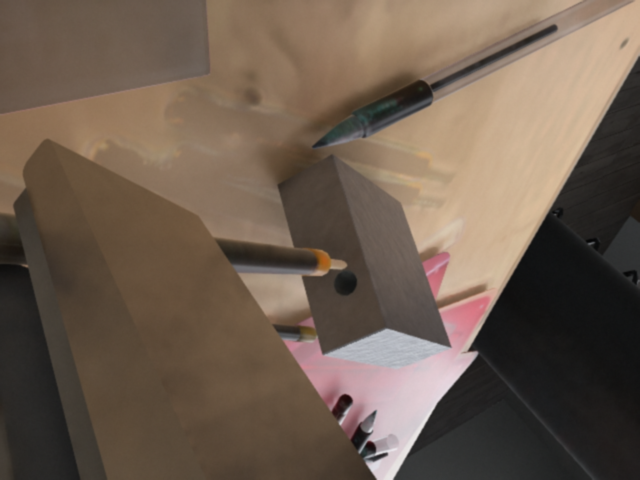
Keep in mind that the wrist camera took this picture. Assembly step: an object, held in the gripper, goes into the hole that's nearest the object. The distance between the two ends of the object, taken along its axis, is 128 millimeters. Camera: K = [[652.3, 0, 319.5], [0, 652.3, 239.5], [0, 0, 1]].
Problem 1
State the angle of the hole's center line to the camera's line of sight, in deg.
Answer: 30.4
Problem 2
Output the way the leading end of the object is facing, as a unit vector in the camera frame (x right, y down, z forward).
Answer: [0.33, 0.06, 0.94]
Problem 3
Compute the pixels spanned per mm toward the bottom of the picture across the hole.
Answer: 3.8
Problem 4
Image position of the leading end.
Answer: [345, 265]
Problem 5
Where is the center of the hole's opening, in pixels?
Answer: [345, 283]
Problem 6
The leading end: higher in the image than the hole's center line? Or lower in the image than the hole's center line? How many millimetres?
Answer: 4.3 mm higher
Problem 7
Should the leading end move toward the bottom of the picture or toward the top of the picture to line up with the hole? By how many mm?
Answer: 4.3 mm down
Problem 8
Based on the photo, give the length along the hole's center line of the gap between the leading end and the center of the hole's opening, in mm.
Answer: 2.0
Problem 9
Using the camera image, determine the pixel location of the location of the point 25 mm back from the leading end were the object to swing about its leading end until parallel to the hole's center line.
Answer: [293, 242]
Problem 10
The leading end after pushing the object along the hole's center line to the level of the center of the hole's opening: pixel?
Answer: [348, 266]
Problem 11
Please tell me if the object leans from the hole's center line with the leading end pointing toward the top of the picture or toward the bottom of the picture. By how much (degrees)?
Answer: 5.8 degrees up
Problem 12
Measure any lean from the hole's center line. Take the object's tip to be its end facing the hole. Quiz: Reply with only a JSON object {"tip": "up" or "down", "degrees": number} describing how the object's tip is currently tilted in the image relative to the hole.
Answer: {"tip": "up", "degrees": 5.8}
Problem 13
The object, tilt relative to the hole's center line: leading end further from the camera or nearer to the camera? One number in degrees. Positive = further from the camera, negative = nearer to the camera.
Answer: 14.8
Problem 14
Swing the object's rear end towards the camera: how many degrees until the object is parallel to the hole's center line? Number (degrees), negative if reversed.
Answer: -14.8
